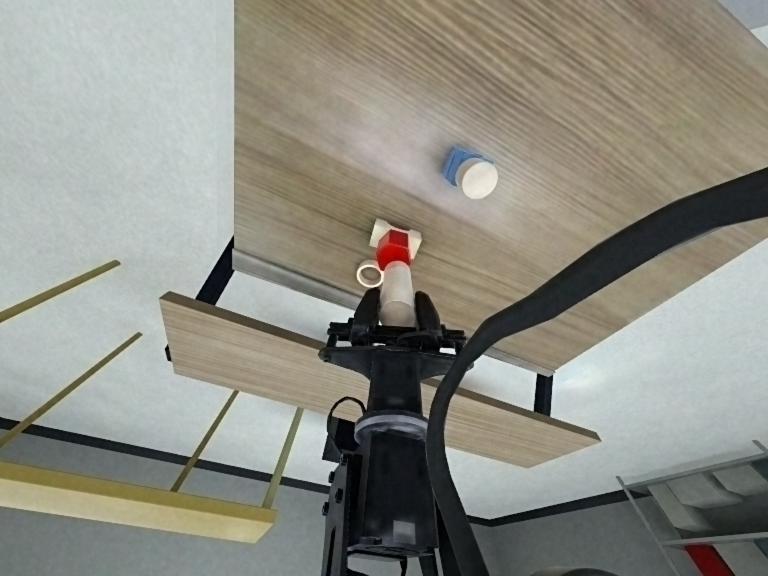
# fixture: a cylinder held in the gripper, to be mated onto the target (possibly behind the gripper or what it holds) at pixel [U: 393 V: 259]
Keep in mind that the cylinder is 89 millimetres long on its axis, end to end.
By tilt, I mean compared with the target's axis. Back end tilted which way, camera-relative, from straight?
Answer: Toward the camera.

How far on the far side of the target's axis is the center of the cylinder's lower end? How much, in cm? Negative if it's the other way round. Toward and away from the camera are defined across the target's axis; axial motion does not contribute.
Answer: +1.4

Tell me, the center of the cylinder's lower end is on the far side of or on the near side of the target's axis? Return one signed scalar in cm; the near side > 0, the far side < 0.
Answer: -1.4

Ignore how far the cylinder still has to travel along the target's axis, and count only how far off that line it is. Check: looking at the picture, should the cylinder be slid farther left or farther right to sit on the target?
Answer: Farther left

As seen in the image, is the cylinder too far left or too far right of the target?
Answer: Too far right

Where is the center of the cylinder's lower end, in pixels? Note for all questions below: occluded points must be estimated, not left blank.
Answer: (397, 272)

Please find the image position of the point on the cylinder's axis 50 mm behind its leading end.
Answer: (396, 293)

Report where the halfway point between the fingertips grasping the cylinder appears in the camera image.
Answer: (396, 298)

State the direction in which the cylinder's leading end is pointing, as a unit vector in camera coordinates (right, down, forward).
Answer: [0.07, -0.45, 0.89]

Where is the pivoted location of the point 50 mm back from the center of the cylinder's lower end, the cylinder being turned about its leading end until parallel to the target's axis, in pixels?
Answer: (396, 299)

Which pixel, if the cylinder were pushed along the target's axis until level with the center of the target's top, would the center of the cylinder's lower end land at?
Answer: (397, 270)
